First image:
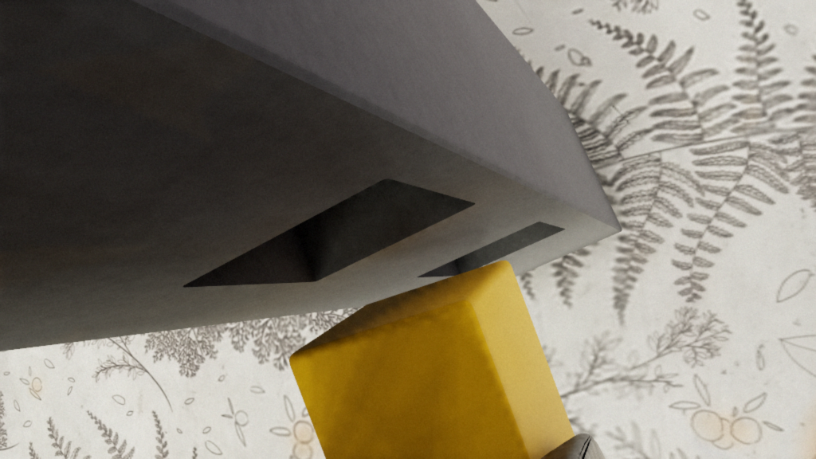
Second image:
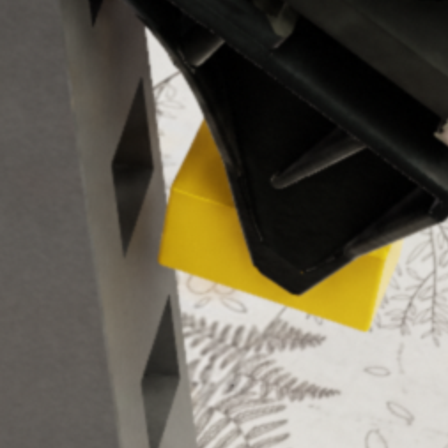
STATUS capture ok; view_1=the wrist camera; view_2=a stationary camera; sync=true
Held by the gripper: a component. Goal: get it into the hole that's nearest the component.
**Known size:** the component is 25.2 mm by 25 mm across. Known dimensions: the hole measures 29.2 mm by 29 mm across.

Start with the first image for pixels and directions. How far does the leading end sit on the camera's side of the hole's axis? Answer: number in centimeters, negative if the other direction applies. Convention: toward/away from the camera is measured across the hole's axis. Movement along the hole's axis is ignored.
-0.57
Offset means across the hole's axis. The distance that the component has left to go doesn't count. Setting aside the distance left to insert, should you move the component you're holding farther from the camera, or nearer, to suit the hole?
Nearer
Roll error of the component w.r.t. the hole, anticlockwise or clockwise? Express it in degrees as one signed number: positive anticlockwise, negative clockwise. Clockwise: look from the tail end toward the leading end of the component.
-1
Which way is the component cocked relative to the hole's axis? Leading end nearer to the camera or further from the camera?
Nearer
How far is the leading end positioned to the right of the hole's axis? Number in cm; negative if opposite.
0.50
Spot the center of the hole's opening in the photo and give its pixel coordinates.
(343, 241)
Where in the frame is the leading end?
(406, 302)
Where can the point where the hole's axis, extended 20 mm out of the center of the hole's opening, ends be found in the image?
(397, 390)
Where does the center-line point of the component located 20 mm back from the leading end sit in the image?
(458, 439)
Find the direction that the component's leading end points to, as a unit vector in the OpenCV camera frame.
[-0.35, -0.94, -0.02]
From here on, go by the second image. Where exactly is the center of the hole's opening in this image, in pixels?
(132, 167)
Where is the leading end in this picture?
(180, 188)
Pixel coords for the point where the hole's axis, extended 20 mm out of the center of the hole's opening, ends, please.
(221, 175)
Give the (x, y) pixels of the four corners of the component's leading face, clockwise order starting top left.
(205, 112), (191, 189), (155, 264), (169, 187)
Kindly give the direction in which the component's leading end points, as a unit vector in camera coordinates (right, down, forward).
[-0.94, -0.31, 0.12]
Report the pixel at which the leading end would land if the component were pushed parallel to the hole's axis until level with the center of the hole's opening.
(138, 184)
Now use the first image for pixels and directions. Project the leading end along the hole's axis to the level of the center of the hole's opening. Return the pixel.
(381, 237)
